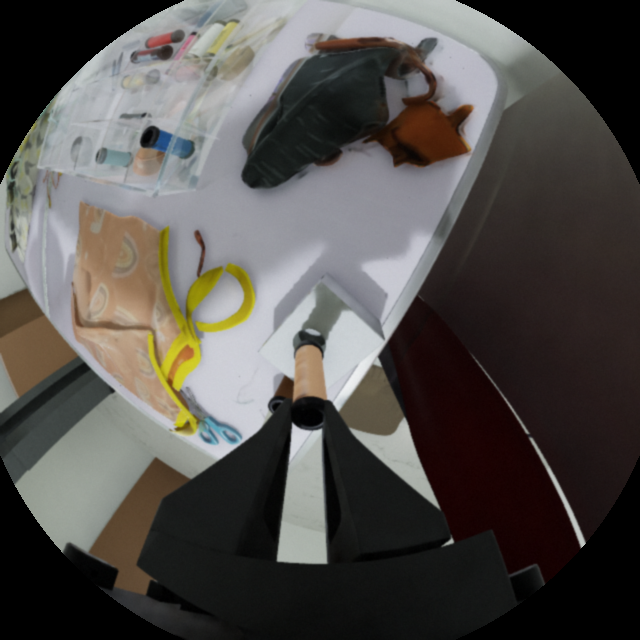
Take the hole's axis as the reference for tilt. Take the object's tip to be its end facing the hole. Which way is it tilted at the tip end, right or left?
left
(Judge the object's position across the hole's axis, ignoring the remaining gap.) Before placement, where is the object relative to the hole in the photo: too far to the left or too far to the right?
It's too far to the right.
